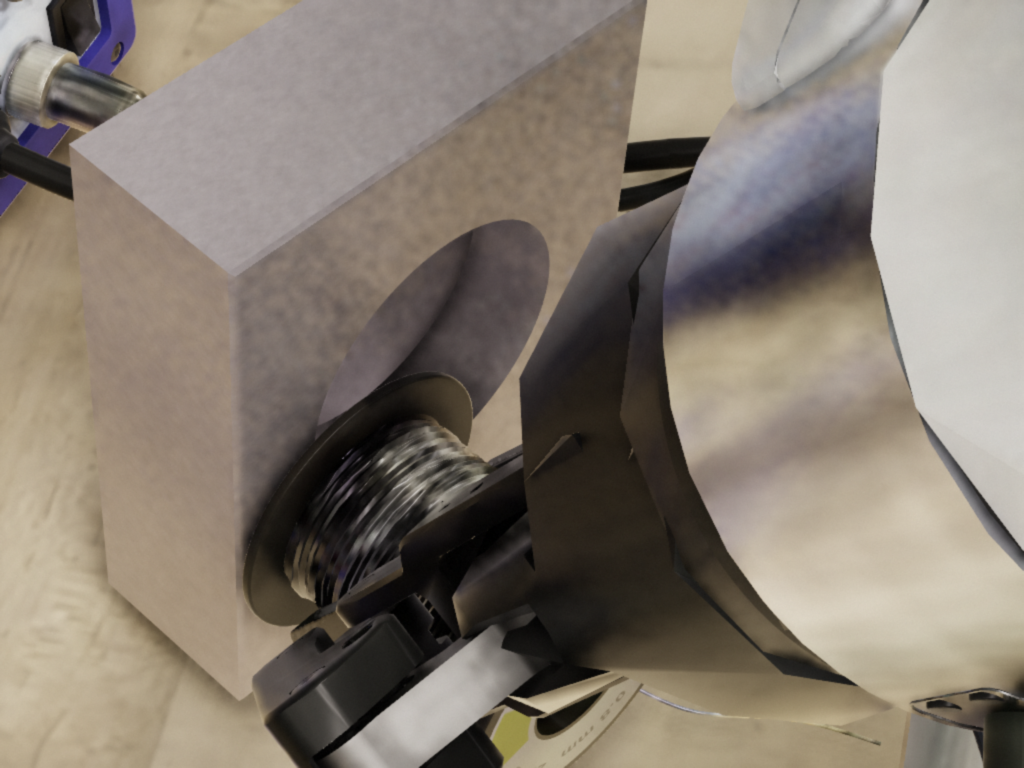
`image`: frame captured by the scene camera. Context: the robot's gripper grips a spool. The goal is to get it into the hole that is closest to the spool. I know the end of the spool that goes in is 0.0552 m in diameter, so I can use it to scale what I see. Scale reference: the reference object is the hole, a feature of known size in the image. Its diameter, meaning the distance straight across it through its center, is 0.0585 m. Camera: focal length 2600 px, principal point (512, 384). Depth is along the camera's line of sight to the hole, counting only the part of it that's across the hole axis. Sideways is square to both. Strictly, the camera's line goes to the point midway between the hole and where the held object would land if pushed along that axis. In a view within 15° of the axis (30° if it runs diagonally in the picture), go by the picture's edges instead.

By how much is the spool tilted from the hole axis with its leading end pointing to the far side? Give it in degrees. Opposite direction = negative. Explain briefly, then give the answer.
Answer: If it were straight, the spool would be seen about 65° from end-on
It's seen about 64° from end-on
Its rear end leans 65 - 64 = 1° to the near side, so its leading end points to the far side
Answer: 1
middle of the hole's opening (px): (435, 359)
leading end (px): (356, 497)
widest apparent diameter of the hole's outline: 330 px
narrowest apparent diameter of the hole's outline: 143 px
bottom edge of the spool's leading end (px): (258, 617)
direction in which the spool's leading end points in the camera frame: [-0.71, -0.56, 0.41]
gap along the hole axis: 1.3 mm
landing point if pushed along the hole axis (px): (351, 493)
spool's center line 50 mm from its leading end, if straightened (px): (560, 666)
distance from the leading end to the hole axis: 29.0 mm
